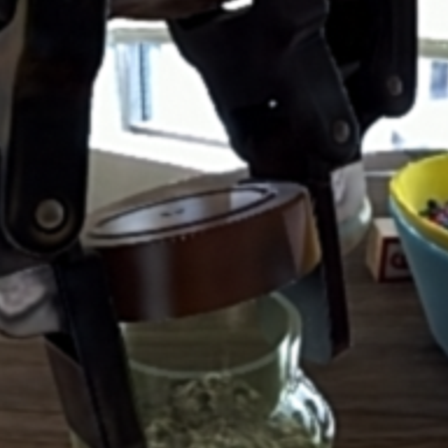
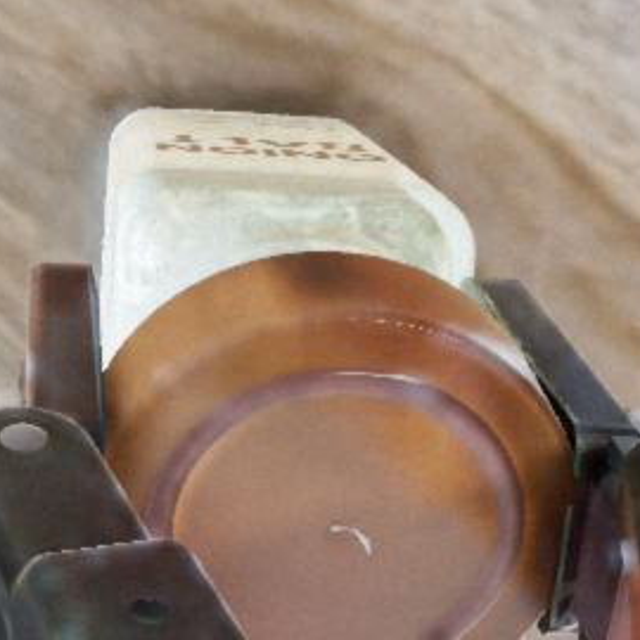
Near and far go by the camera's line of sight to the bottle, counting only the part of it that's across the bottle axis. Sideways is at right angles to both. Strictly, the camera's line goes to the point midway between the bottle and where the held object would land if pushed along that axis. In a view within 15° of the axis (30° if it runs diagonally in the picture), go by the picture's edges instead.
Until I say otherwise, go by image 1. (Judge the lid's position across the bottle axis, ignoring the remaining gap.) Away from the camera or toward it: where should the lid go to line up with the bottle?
Toward it
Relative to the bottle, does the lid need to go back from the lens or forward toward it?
Forward toward the lens, 0.6 mm.
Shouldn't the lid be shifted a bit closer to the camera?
Yes
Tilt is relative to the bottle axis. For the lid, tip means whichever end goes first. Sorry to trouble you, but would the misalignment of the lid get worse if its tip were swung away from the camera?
No
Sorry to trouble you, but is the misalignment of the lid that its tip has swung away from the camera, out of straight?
No
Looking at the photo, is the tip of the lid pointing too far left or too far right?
It's pointing too far right.
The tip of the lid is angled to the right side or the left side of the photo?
It is angled to the right side.
